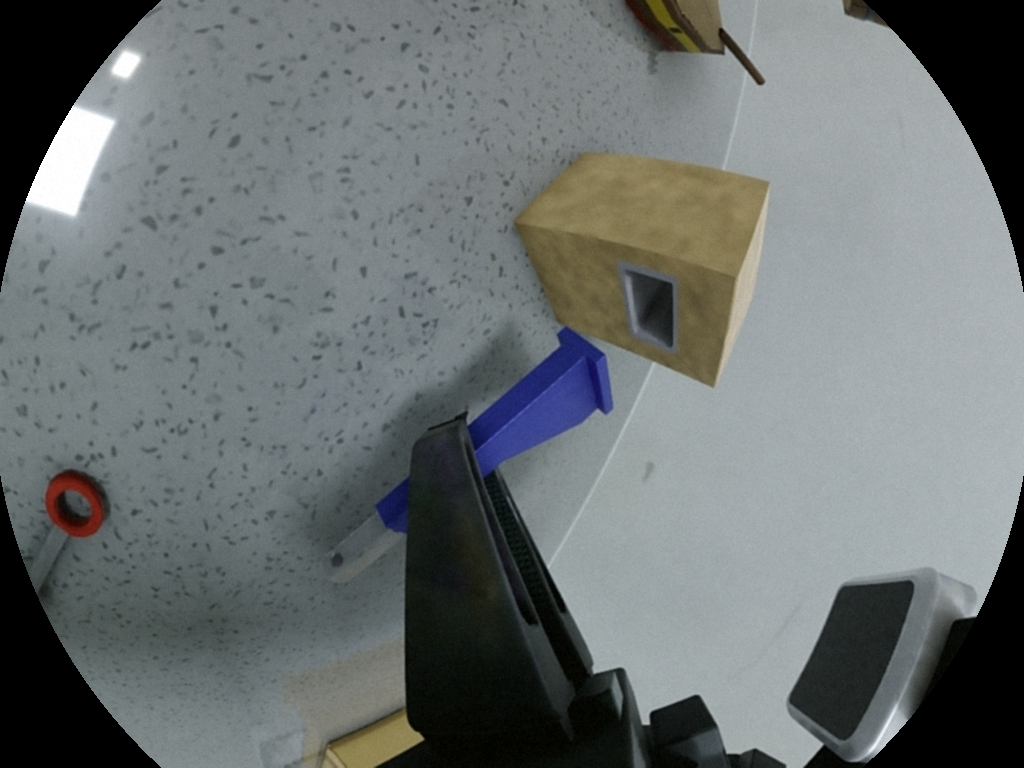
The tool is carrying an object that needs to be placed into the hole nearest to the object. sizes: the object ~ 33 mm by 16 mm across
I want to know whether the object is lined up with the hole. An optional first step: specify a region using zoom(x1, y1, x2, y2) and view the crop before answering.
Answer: zoom(250, 148, 870, 768)
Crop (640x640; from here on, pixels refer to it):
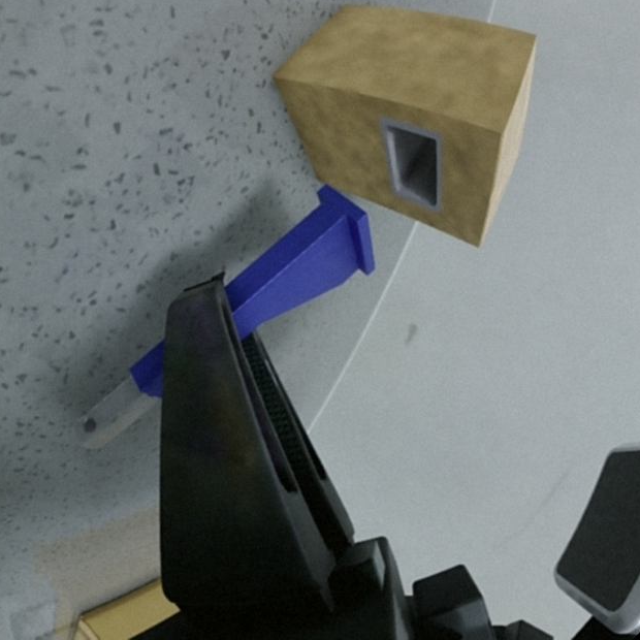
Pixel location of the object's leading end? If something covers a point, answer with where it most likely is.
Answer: (353, 230)
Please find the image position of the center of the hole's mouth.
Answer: (413, 168)
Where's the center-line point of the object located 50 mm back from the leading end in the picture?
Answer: (227, 342)
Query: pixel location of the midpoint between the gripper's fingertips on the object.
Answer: (216, 308)
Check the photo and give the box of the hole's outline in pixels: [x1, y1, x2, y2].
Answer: [384, 124, 436, 207]
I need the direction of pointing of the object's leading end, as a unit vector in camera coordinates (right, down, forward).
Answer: [0.75, -0.65, 0.12]
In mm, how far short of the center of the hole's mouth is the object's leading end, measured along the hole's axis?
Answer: 28.5 mm
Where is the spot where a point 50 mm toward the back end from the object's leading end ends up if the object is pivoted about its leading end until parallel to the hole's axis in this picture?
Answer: (255, 370)
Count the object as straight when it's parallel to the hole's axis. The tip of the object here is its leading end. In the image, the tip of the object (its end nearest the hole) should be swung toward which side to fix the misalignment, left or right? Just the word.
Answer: left
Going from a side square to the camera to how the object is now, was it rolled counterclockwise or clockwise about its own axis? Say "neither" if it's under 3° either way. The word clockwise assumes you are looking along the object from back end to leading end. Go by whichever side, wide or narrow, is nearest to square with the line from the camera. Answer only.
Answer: Counterclockwise
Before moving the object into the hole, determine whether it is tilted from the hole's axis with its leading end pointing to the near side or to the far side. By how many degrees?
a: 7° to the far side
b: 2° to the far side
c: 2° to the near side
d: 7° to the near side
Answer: c
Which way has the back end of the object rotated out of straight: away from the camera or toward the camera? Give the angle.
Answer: Away from the camera, 2°
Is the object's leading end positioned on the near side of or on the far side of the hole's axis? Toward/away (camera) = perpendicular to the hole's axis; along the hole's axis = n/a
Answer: Far side
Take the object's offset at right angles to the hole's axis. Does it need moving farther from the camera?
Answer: No.
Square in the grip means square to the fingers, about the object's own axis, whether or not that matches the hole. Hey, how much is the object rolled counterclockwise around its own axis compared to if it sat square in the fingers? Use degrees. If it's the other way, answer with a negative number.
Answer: 0
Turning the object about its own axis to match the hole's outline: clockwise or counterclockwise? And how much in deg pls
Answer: Counterclockwise, 1°
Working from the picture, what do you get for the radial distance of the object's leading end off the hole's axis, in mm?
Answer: 6.2 mm
